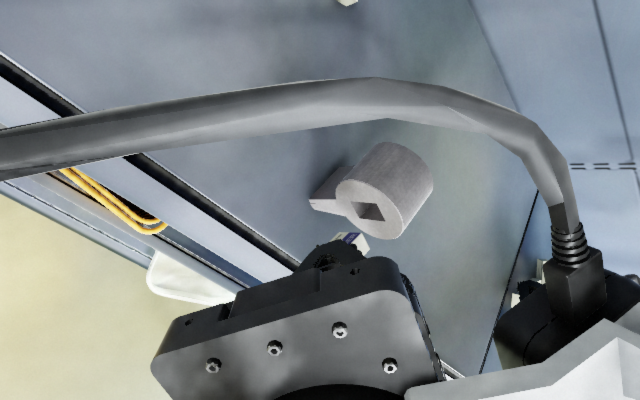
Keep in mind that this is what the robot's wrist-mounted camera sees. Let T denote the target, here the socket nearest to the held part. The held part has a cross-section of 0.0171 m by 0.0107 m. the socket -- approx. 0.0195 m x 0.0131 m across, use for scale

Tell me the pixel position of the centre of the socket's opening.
(367, 211)
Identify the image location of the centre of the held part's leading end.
(354, 240)
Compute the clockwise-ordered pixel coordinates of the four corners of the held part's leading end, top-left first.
(339, 231), (362, 232), (370, 249), (347, 247)
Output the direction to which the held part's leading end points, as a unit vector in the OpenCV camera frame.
[0.63, -0.54, 0.55]
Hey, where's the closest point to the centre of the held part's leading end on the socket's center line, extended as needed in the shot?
(347, 236)
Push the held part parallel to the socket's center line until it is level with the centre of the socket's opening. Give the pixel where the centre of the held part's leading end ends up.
(374, 214)
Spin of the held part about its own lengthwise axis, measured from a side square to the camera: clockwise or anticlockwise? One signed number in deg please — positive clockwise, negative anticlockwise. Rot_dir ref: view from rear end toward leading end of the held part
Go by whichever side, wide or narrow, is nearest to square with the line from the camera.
+31
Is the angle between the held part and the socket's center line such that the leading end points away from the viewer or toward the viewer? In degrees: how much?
Away, 6°
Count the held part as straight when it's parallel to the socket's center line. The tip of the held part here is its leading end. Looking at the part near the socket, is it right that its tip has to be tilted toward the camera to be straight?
Yes
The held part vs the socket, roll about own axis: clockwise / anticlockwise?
Anticlockwise
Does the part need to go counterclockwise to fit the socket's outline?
No
